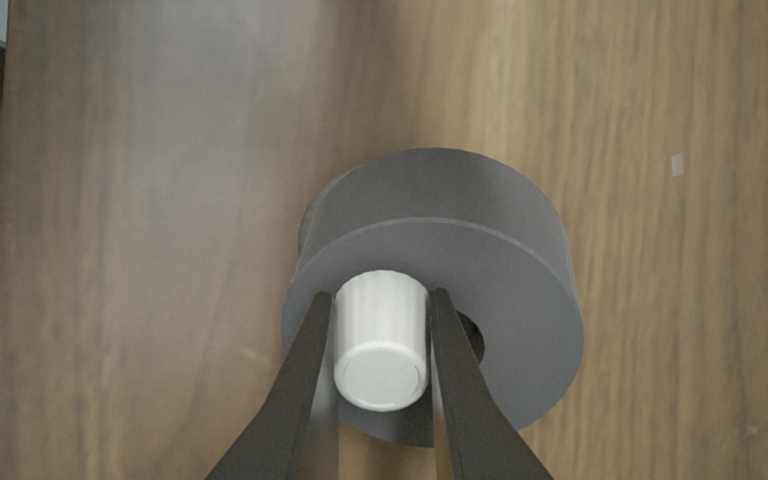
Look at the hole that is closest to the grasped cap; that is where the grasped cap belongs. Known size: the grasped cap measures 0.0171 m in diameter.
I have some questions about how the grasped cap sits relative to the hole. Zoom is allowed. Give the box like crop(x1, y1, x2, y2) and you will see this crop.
crop(210, 120, 570, 480)
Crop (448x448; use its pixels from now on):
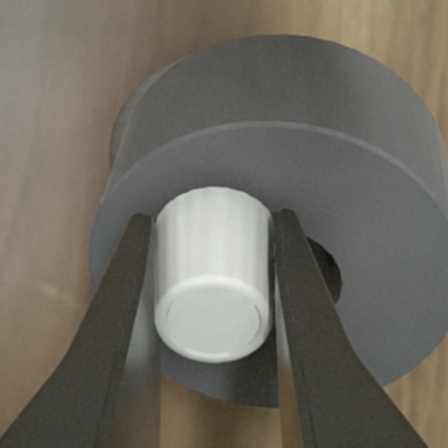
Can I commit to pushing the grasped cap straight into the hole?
Not yet. Tilt the grasped cap's rear end 5° left, pivoting on its leading end. Move the grasped cap 8.8 mm right and 9.1 mm away from the camera. Then push it straight in.
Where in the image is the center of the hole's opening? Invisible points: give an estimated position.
(272, 282)
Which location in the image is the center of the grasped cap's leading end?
(215, 234)
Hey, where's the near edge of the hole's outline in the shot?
(280, 228)
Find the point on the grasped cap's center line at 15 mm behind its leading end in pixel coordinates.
(213, 311)
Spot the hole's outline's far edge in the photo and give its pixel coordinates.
(265, 331)
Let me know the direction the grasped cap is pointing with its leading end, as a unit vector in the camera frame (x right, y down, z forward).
[0.01, -0.56, 0.83]
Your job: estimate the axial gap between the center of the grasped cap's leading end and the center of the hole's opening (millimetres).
2.0 mm
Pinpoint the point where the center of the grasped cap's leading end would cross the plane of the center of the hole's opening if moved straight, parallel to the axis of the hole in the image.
(216, 226)
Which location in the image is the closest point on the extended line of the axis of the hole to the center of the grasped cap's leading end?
(272, 291)
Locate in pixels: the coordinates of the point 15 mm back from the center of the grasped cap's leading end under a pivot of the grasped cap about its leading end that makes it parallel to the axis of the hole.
(203, 310)
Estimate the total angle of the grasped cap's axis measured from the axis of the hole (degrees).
5°
